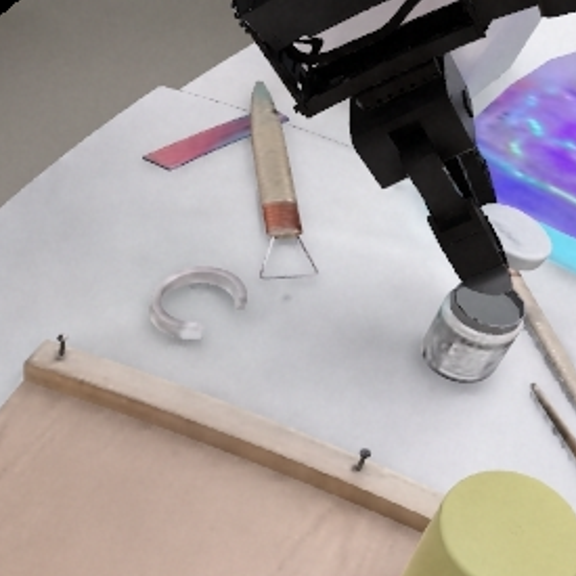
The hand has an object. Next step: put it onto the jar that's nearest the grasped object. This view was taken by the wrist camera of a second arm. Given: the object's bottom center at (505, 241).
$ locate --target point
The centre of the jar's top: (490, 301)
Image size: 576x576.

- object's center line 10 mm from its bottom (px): (514, 231)
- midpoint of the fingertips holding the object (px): (502, 268)
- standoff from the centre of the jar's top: 34.7 mm
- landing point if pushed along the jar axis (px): (482, 278)
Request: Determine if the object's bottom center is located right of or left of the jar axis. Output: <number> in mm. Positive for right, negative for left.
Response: -12.9
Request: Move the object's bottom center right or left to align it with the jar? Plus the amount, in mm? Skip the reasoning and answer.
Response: 12.9 mm right
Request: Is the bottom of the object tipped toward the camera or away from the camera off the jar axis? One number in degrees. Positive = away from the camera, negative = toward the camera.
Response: -4
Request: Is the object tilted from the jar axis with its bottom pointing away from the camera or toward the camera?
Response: toward
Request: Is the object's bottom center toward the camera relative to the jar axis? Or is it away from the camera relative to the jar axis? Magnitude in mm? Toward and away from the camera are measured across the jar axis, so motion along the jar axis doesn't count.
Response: Hard to tell from this view: probably between 14.0 mm away and 24.0 mm away. A closer look or another angle would help.
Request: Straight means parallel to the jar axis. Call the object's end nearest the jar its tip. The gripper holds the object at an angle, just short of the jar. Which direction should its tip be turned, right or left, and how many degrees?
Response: Right, 7 degrees
